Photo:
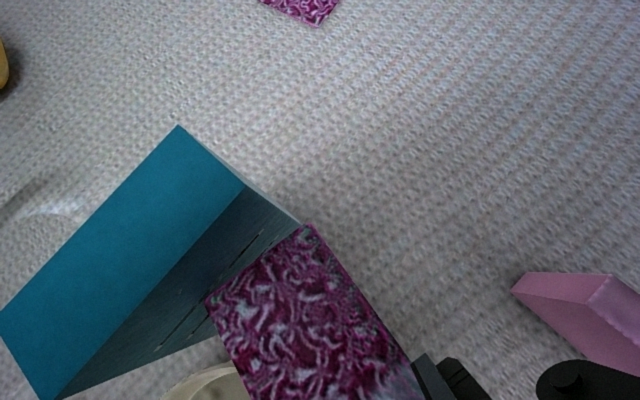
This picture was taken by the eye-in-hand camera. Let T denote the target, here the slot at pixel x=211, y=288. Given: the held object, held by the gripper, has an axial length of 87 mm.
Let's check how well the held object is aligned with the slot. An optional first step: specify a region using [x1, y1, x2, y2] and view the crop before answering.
[50, 30, 420, 400]
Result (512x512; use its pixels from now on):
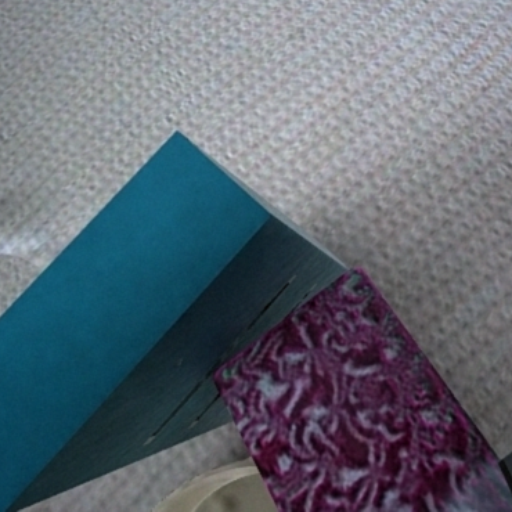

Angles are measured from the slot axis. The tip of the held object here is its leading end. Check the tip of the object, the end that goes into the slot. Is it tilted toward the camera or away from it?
Away from it

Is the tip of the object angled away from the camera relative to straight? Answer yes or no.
yes

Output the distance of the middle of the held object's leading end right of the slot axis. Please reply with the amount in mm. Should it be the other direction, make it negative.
20.4

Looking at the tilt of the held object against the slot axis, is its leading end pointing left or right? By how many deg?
Right, 13.5°

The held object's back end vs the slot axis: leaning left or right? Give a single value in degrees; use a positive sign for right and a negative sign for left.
-13.5

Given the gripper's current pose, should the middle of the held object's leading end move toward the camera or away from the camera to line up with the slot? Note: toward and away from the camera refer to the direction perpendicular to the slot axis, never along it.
Away

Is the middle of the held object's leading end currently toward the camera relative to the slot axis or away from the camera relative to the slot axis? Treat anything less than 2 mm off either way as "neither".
Toward

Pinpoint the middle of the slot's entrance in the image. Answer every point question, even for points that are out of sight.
(223, 357)

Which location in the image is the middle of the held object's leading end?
(284, 318)

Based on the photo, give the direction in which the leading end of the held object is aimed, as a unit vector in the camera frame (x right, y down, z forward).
[-0.56, -0.74, 0.37]

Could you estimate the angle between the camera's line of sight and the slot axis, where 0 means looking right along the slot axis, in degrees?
71.3°

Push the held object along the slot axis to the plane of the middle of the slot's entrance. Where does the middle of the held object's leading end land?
(272, 306)
